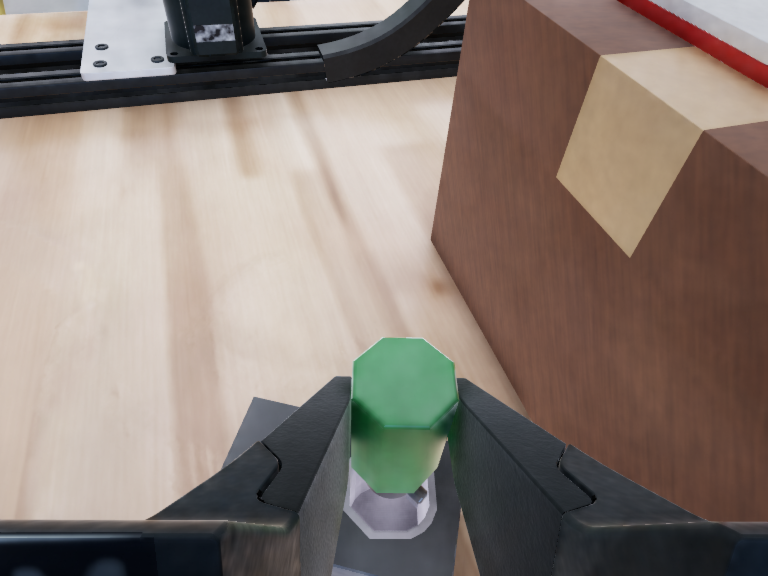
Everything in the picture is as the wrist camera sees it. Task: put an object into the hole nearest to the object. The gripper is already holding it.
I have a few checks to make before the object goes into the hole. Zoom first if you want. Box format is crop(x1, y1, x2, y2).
crop(250, 306, 520, 576)
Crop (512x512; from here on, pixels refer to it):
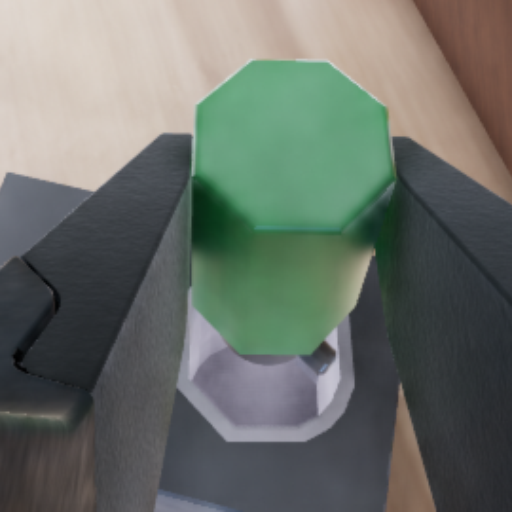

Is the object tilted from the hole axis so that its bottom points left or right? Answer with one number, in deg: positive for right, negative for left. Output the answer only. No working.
0

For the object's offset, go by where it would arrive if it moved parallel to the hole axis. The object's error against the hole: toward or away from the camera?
Away

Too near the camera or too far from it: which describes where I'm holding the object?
Too far from it.
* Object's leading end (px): (266, 317)
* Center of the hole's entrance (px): (264, 347)
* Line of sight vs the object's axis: 21 deg
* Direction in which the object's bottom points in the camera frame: [-0.05, 0.66, 0.75]
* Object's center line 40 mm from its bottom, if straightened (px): (289, 164)
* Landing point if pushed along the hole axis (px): (263, 336)
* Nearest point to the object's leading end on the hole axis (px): (267, 328)
